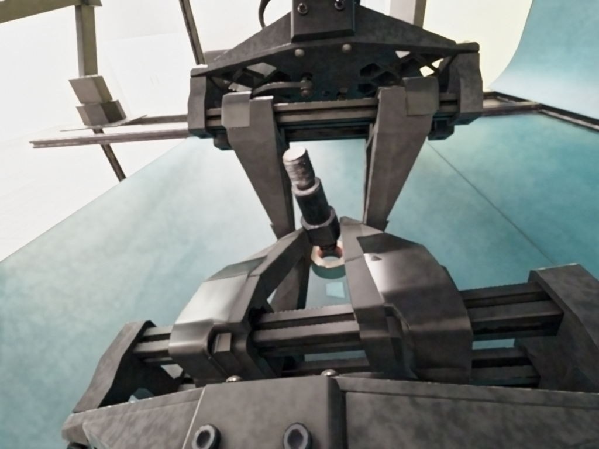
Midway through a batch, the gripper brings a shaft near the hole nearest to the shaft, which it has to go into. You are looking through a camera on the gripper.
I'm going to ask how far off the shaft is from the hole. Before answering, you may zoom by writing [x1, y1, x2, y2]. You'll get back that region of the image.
[260, 170, 380, 290]
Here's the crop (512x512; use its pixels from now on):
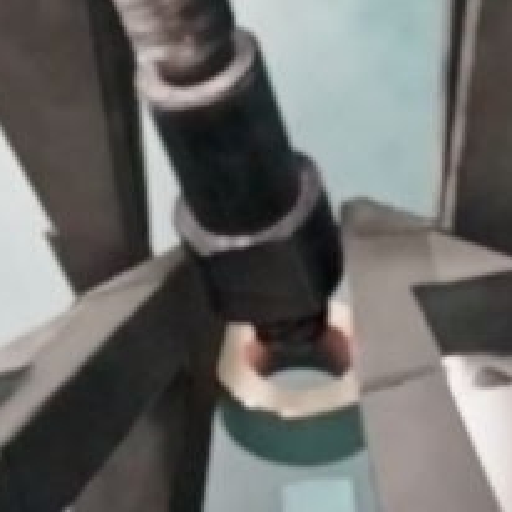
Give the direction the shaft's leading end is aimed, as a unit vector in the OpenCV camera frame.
[0.30, 0.67, 0.68]
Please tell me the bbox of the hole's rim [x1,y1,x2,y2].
[246, 318, 355, 389]
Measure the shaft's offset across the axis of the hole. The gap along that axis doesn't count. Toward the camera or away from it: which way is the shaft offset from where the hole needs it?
Away
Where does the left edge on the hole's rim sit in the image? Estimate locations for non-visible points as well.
(246, 353)
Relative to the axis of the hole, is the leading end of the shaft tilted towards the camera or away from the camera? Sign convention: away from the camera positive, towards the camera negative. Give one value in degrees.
12
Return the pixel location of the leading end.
(292, 324)
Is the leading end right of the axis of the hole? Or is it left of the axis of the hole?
left
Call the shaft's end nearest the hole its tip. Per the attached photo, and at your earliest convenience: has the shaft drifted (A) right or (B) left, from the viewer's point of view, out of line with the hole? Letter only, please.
B
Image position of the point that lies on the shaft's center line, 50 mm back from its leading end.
(191, 51)
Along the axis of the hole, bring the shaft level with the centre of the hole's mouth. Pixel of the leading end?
(292, 336)
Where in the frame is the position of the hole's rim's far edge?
(299, 318)
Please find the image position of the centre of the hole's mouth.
(300, 352)
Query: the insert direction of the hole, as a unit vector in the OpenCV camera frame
[0.09, 0.82, 0.56]
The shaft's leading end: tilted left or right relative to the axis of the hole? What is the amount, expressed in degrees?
right, 12 degrees
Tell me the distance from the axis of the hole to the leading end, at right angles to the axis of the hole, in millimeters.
3.6 mm
